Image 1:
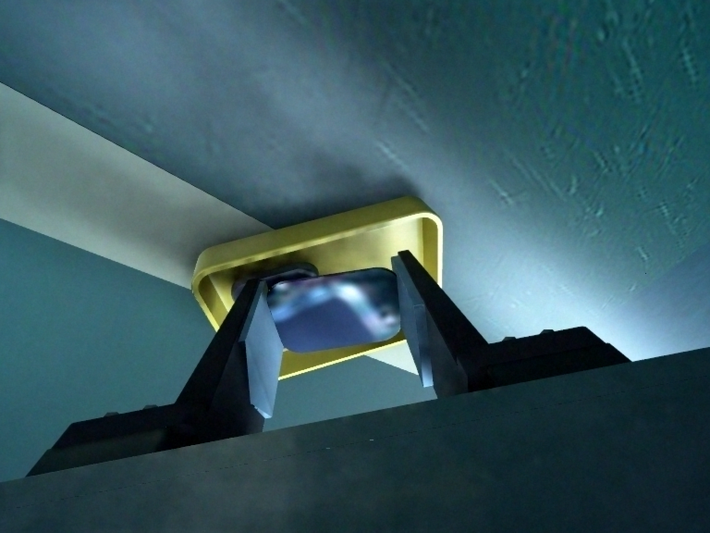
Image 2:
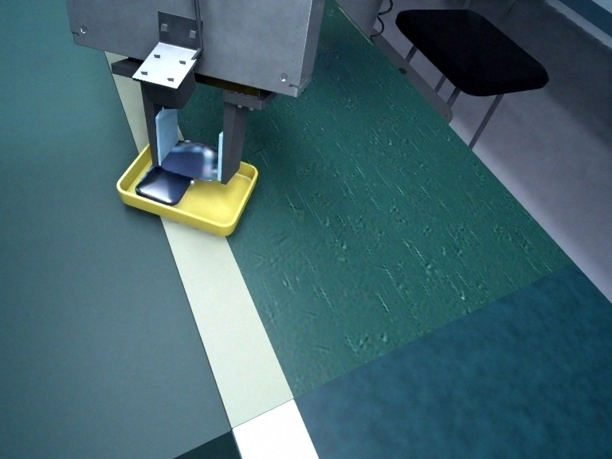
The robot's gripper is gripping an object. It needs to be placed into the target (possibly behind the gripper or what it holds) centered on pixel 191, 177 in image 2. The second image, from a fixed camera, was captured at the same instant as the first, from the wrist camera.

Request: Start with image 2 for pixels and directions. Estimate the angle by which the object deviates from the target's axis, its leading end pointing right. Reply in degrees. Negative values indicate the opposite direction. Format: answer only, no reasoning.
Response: +6.8
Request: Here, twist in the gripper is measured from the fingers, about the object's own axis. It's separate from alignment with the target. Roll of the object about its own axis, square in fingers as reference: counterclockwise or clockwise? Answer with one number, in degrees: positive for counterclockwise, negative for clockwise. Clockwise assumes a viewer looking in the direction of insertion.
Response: -2.0
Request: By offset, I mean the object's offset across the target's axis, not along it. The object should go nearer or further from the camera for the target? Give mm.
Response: Nearer, 8.1 mm.
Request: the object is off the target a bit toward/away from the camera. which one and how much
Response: away, 8.1 mm
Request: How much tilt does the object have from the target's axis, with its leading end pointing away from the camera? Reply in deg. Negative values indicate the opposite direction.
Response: -3.8
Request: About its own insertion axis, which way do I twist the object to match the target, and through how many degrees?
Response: Counterclockwise, through 2.4 degrees.
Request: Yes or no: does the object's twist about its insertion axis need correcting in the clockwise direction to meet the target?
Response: No
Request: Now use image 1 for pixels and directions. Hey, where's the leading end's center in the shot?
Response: (337, 310)
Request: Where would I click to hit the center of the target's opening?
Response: (335, 308)
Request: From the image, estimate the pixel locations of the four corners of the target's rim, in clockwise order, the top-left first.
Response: (190, 277), (437, 211), (437, 330), (253, 385)
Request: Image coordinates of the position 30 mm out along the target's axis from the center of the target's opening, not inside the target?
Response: (352, 368)
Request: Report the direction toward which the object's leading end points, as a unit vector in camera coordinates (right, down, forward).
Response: [-0.11, -0.62, 0.77]
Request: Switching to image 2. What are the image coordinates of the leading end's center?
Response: (196, 161)
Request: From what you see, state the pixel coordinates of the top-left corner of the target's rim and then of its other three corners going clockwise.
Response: (158, 134), (257, 168), (229, 227), (115, 188)
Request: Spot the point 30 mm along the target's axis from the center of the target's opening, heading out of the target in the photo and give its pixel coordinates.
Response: (190, 150)
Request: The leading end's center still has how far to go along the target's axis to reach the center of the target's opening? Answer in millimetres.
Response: 10.5 mm
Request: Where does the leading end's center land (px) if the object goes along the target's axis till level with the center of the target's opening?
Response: (196, 170)
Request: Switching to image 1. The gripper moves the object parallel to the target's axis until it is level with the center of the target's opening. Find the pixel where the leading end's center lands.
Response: (331, 292)
